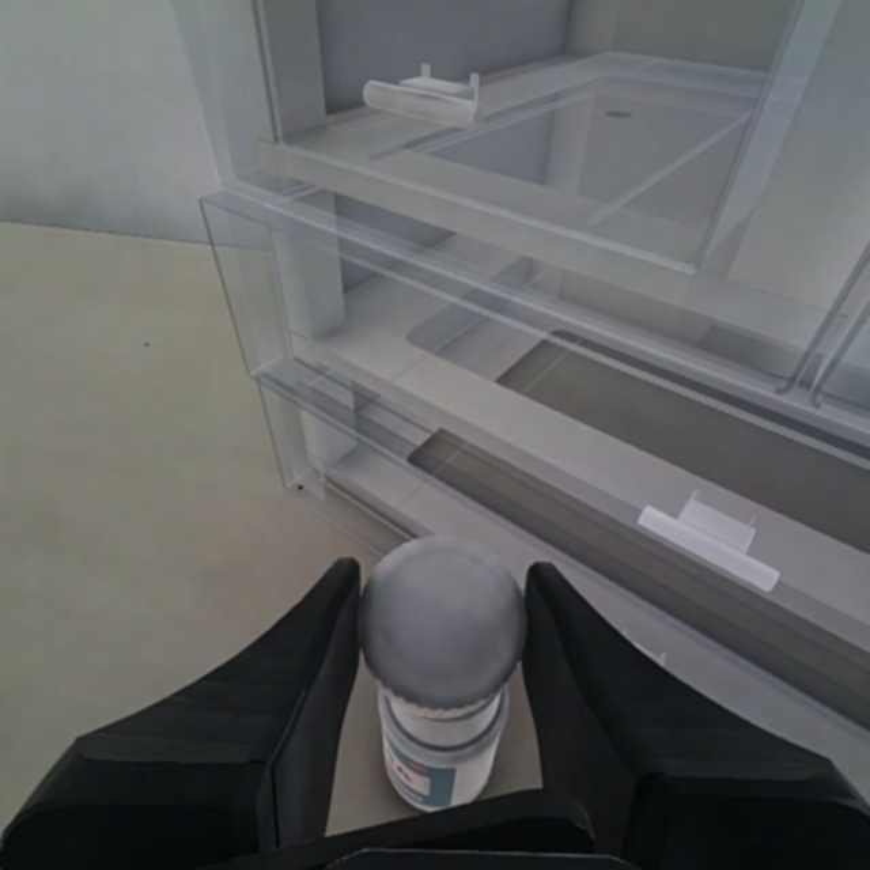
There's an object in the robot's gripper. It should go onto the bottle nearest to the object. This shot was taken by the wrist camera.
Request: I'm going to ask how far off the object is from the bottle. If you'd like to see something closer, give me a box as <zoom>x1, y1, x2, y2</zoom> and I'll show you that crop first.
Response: <zoom>320, 460, 640, 780</zoom>
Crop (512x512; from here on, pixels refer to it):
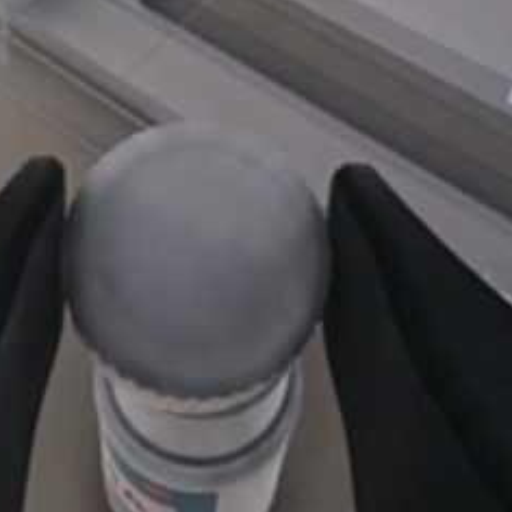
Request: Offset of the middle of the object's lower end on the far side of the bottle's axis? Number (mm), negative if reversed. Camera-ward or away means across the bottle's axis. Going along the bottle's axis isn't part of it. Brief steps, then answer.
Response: Lower end at (190, 278), bottle at (202, 319)
Gap along the axis ≈ 17.0 mm
Pushed straight on, it lands at (187, 330)
Its miss has a component of 12.5 px nearer to the camera
Scale that way ≈ 6.09 px/mm
Offset = 12.5 / 6.09 = 2.1 mm
So: -2.1
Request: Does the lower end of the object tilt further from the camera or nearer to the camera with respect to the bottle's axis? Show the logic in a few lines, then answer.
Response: If it were straight, the object would be seen about 27° from end-on
It's seen about 12° from end-on
Its top leans 27 - 12 = 15° nearer to the camera, so its lower end points further from the camera
So: further
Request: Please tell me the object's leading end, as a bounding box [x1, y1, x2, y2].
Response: [68, 161, 310, 414]
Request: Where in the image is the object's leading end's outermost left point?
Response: (70, 266)
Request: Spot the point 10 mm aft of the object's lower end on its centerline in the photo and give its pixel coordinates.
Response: (193, 262)
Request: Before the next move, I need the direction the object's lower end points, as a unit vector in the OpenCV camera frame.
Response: [-0.04, 0.53, 0.85]
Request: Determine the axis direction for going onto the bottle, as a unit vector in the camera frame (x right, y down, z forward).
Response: [-0.03, 0.73, 0.68]
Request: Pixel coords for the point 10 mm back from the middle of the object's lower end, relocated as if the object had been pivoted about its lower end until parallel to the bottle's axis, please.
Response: (192, 243)
